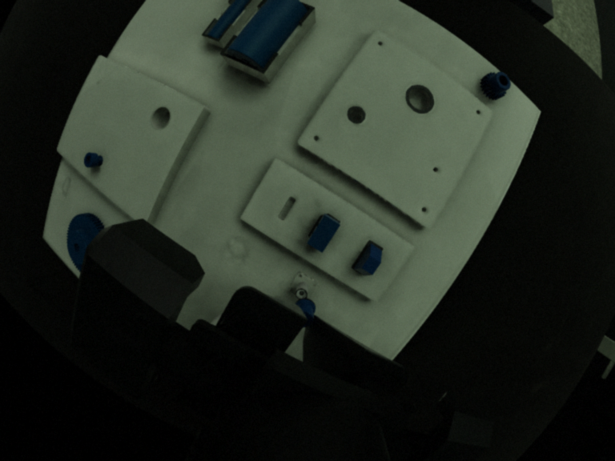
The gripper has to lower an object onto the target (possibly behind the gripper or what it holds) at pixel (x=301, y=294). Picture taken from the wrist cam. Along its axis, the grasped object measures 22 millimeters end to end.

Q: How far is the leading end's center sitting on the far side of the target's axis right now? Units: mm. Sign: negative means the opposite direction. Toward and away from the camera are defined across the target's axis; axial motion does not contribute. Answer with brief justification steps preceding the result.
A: Leading end at (305, 306), target at (301, 294)
Gap along the axis ≈ 8.6 mm
Pushed straight on, it lands at (305, 301)
Its miss has a component of 6.5 px away from the camera
Scale that way ≈ 1.3 px/mm
Offset = 6.5 / 1.3 = 5.0 mm
Answer: 5.0
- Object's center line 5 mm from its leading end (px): (304, 310)
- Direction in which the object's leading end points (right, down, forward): [0.09, -0.28, 0.96]
